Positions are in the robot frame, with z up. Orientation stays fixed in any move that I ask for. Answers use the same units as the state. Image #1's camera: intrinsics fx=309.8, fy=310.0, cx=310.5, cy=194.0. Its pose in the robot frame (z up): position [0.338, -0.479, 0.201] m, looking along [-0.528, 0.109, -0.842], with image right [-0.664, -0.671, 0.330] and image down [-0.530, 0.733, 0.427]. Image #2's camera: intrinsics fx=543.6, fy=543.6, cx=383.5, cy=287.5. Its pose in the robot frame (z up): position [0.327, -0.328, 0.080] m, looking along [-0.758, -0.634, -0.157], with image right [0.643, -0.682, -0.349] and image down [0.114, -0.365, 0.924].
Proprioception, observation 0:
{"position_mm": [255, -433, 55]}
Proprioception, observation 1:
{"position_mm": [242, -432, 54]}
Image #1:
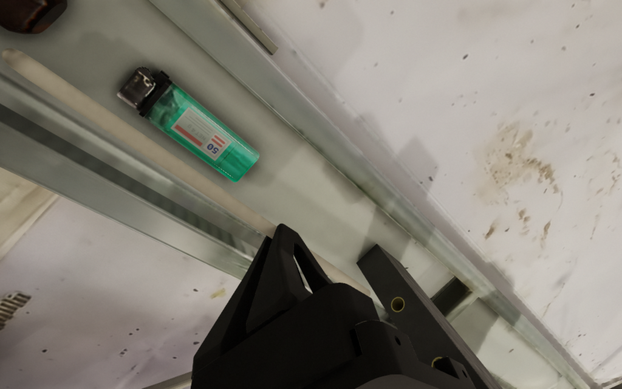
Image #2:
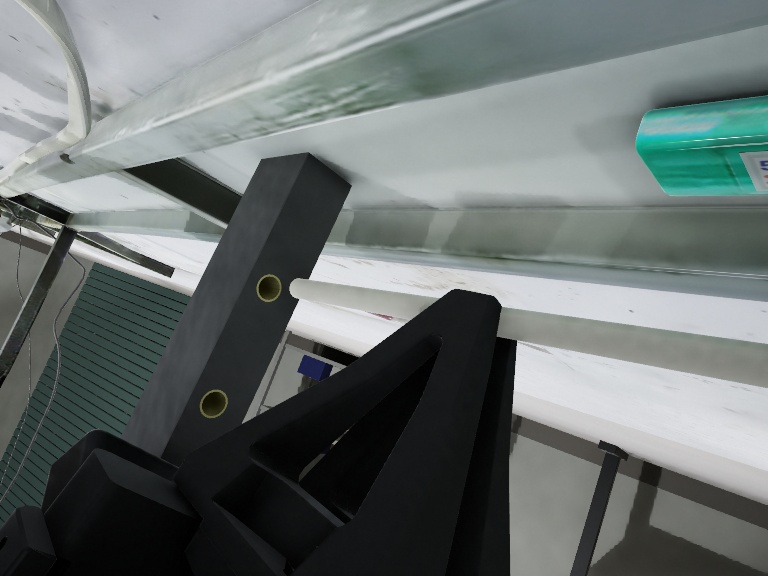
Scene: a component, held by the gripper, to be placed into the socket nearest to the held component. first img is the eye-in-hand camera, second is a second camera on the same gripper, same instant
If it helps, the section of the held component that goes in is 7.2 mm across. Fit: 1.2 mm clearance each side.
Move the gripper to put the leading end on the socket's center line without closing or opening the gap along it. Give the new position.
[242, -439, 55]
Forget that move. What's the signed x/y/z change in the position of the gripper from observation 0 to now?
[-13, 1, -1]
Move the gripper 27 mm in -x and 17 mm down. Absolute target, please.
[215, -432, 37]
